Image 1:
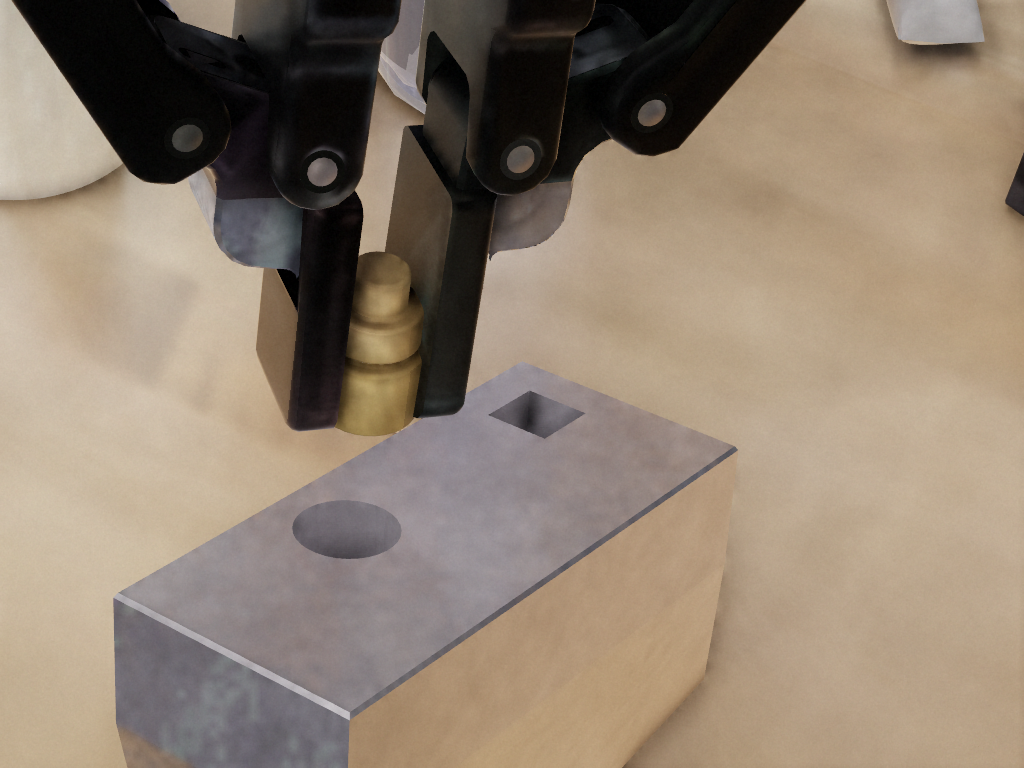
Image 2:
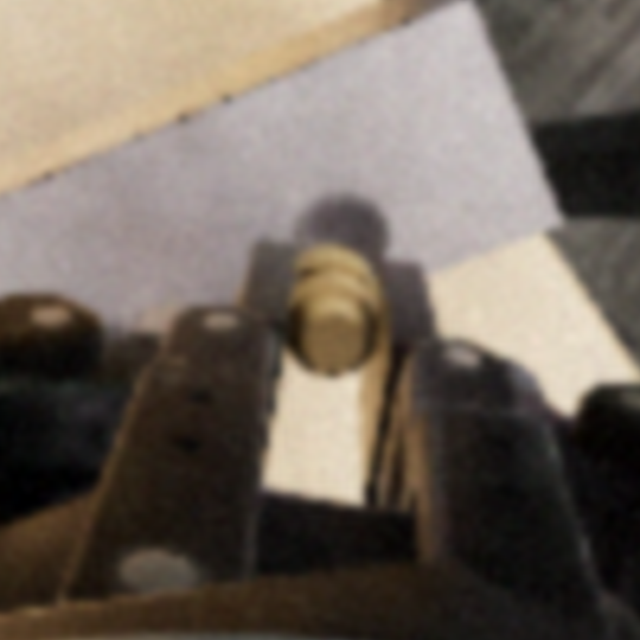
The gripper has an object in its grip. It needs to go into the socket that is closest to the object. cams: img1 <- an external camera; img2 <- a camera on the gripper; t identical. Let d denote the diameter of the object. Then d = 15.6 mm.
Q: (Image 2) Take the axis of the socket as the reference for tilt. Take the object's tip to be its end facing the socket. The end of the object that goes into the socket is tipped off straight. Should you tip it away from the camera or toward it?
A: toward

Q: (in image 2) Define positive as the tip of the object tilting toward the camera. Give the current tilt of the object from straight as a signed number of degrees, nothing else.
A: -12

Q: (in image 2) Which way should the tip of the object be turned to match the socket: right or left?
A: Right

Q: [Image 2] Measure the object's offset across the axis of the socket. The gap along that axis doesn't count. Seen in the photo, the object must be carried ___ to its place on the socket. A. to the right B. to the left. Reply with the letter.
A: A
